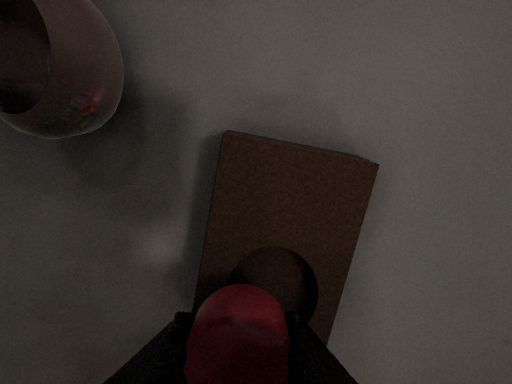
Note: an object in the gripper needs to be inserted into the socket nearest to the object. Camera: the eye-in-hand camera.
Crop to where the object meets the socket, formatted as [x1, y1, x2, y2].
[140, 94, 430, 384]
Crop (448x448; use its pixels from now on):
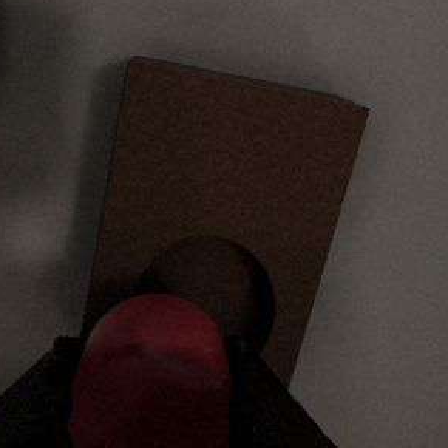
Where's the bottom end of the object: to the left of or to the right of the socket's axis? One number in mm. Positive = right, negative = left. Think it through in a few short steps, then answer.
Leading end at [153, 376], socket at [201, 317]
Gap along the axis ≈ 10.0 mm
Pushed straight in, it lands at [155, 344]
Its miss has a component of 47.0 px left
Scale that way ≈ 4.86 px/mm
Offset = 47.0 / 4.86 = 9.7 mm
Final answer: -9.7
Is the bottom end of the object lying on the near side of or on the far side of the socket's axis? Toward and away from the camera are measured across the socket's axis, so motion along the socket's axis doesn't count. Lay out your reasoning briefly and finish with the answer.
Leading end at [153, 376], socket at [201, 317]
Gap along the axis ≈ 10.0 mm
Pushed straight in, it lands at [155, 344]
Its miss has a component of 25.5 px to the far side
Scale that way ≈ 4.3 px/mm
Offset = 25.5 / 4.3 = 5.9 mm
Final answer: far side
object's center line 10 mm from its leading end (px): [150, 416]
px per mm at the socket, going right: 4.9
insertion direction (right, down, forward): [-0.01, -0.24, 0.97]
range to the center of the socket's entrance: 10.8 cm
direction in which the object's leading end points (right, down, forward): [0.00, -0.23, 0.97]
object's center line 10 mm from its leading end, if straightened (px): [151, 417]
